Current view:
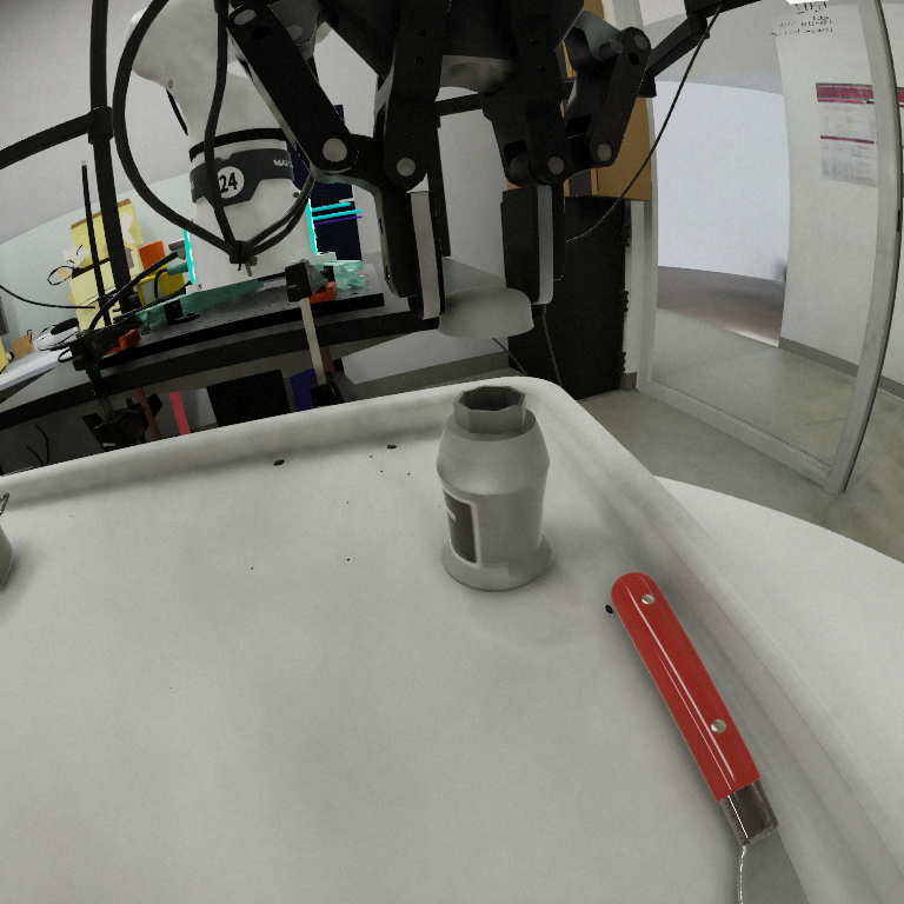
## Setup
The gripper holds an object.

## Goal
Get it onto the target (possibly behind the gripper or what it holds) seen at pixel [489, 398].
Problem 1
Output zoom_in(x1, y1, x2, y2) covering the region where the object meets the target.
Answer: zoom_in(380, 260, 550, 430)
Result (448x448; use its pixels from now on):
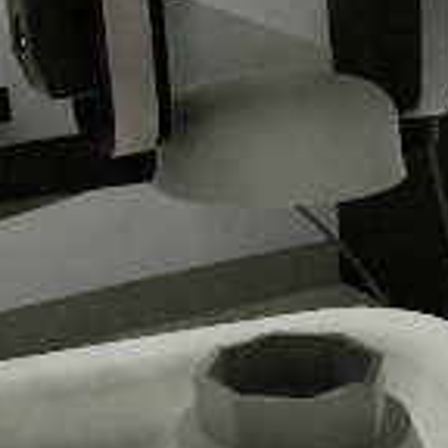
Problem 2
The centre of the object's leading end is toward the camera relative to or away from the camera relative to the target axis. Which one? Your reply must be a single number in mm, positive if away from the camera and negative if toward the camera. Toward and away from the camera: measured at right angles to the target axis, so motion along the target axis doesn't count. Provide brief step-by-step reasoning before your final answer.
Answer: Lower end at [279, 173], target at [290, 364]
Gap along the axis ≈ 23.5 mm
Pushed straight on, it lands at [289, 357]
Its miss has a component of 7.4 px away from the camera
Scale that way ≈ 3.1 px/mm
Offset = 7.4 / 3.1 = 2.4 mm
Final answer: 2.4
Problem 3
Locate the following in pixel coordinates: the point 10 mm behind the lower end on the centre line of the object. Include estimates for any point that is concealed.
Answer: [275, 90]
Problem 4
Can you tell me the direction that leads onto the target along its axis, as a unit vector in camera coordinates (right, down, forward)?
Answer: [0.08, 0.87, 0.49]
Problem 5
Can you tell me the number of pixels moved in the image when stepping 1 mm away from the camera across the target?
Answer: 3.1
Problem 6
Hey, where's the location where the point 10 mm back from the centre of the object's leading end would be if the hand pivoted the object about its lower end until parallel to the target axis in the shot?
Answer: [274, 90]
